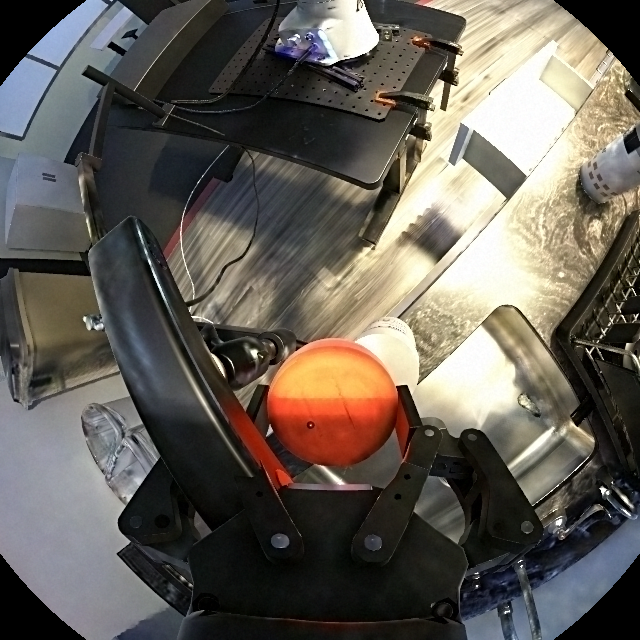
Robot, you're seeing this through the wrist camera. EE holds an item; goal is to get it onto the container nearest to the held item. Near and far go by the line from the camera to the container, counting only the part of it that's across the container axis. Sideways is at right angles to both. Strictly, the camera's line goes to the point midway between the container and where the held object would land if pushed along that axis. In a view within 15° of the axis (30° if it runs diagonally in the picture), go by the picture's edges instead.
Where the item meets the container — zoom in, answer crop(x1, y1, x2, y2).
crop(190, 250, 450, 510)
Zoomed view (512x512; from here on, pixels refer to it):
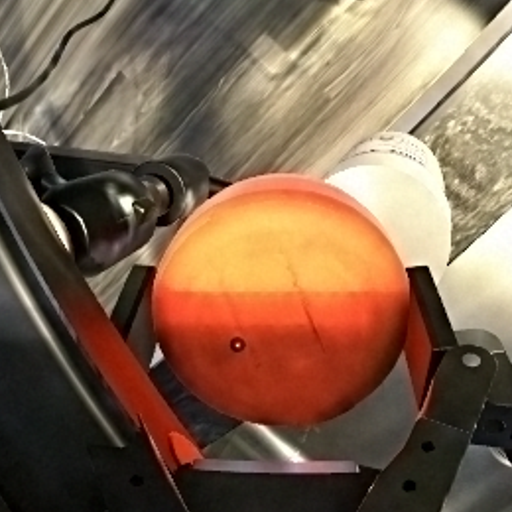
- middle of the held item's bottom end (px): (282, 283)
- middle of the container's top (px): (372, 244)
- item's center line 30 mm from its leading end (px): (280, 322)
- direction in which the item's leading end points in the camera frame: [0.07, -0.10, 0.99]
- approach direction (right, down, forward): [0.28, -0.09, 0.96]
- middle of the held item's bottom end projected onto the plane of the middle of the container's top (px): (314, 237)
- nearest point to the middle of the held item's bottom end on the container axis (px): (358, 293)

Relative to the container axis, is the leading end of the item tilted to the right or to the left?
left

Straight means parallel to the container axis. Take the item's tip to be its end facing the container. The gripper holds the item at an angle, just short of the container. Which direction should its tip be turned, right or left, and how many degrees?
Right, 12 degrees
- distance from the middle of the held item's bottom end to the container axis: 24.6 mm
